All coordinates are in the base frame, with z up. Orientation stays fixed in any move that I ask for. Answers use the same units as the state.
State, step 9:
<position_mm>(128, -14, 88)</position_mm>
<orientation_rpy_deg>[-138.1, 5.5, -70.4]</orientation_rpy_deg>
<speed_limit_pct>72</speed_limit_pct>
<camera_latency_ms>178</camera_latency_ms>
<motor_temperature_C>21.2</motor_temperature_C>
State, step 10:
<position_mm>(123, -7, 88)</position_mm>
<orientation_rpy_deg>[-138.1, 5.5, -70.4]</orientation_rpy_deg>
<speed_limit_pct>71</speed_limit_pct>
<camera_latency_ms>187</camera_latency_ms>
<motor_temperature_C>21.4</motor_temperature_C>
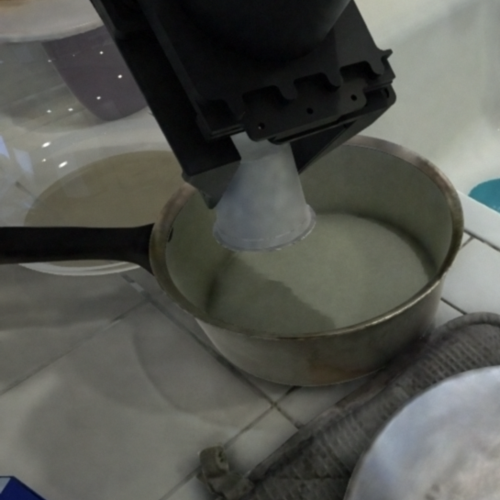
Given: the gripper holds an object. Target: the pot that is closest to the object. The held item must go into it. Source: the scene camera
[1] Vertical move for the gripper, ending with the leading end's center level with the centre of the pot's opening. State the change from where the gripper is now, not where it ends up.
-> (0, 0, -5)
